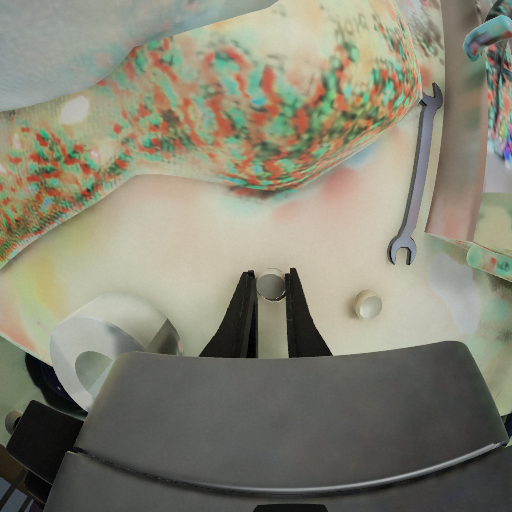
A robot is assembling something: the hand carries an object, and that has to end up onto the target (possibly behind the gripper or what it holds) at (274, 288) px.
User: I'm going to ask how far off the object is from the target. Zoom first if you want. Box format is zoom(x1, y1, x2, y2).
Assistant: zoom(220, 220, 320, 320)
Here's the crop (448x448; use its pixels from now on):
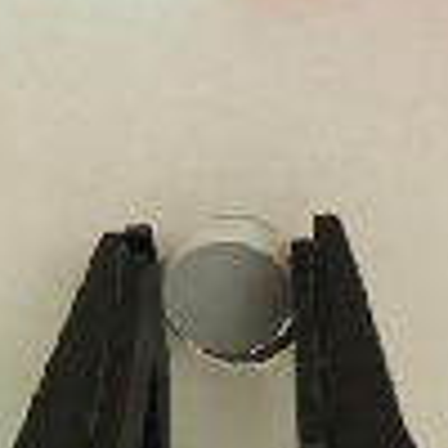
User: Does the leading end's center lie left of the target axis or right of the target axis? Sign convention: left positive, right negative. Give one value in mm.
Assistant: +1
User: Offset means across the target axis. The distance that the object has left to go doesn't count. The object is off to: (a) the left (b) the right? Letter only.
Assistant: a
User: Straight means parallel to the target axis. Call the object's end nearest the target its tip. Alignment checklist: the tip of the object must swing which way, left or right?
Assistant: left
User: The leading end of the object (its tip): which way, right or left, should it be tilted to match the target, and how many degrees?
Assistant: Left, 9°
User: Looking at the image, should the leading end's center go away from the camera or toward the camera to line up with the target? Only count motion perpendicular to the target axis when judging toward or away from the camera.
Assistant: away
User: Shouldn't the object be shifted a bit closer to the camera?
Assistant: No
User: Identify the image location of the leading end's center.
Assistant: [229, 278]
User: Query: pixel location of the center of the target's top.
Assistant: [245, 308]
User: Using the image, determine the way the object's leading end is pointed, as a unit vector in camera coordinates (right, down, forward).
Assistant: [0.09, -0.40, 0.91]
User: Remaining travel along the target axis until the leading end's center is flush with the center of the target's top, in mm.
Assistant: 4 mm
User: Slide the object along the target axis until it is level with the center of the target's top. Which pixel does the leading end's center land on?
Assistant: [226, 267]
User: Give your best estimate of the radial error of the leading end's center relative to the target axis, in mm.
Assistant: 5 mm
